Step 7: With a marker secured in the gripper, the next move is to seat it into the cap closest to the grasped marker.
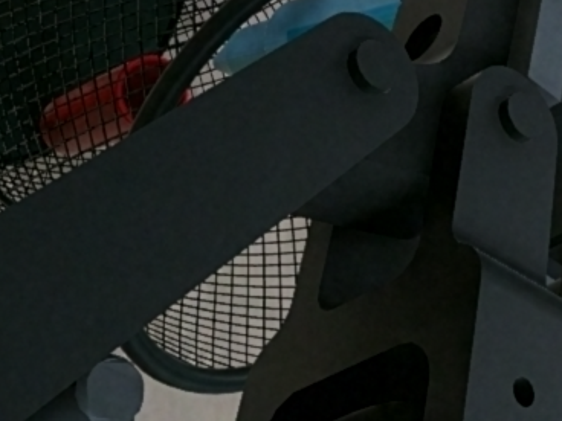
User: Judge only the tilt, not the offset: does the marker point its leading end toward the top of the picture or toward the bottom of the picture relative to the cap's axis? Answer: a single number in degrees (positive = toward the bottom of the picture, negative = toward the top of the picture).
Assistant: -3.7

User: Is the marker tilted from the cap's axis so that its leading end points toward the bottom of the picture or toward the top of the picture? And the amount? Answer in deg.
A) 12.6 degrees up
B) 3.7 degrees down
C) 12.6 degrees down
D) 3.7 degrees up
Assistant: D
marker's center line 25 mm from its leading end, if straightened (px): (286, 36)
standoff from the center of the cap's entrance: 28 mm
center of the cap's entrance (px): (154, 92)
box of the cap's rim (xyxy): [122, 60, 184, 125]

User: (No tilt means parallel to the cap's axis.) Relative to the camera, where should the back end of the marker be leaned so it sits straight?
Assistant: Away from the camera

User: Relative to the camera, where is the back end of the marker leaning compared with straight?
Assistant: Toward the camera
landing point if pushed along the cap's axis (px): (153, 88)
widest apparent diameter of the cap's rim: 66 px
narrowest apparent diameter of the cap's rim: 61 px
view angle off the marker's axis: 25.1 degrees
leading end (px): (219, 62)
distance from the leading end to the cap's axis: 1 mm
